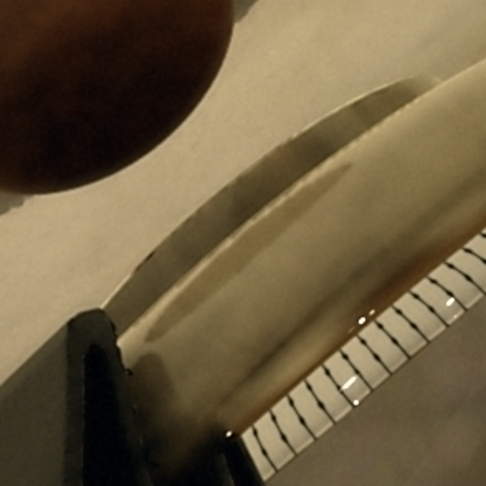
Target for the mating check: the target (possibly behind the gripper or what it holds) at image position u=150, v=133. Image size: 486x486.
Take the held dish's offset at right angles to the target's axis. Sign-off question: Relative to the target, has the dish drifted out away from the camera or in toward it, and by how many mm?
Out away from the camera, 16.8 mm

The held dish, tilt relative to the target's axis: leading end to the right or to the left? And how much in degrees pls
0 degrees
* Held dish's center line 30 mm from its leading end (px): [364, 365]
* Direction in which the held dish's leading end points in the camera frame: [-0.63, -0.74, 0.22]
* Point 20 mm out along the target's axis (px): [224, 222]
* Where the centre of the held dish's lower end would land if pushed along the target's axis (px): [181, 146]
